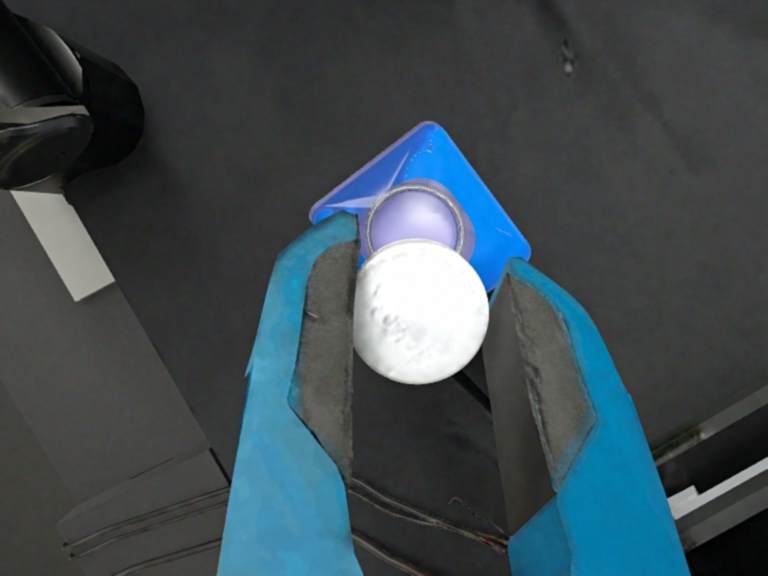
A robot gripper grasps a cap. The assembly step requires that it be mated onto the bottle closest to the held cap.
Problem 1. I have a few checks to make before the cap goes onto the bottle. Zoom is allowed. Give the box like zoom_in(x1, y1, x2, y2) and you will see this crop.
zoom_in(230, 100, 640, 510)
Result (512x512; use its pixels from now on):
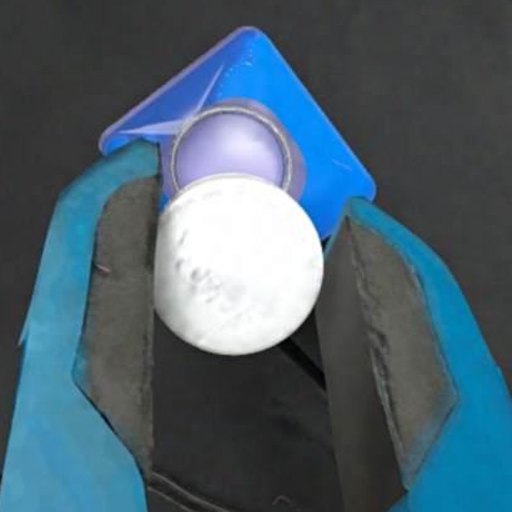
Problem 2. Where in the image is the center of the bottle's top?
(231, 167)
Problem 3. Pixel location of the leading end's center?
(230, 255)
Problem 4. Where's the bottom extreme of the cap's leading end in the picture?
(230, 335)
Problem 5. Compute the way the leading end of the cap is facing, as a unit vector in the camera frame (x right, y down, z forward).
[0.03, -0.10, 0.99]
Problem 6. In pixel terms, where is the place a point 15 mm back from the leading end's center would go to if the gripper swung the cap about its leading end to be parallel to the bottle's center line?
(231, 266)
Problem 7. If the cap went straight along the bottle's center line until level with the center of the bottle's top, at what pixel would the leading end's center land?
(229, 242)
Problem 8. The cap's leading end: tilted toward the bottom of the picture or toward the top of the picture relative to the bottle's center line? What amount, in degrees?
2° down
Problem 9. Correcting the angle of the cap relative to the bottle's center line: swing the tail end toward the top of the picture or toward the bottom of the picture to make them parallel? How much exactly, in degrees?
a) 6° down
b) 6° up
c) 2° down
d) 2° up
c
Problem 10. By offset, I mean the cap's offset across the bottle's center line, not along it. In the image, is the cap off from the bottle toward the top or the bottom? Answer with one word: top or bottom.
bottom
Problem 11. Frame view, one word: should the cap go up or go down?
up
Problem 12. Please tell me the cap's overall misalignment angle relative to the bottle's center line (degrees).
2
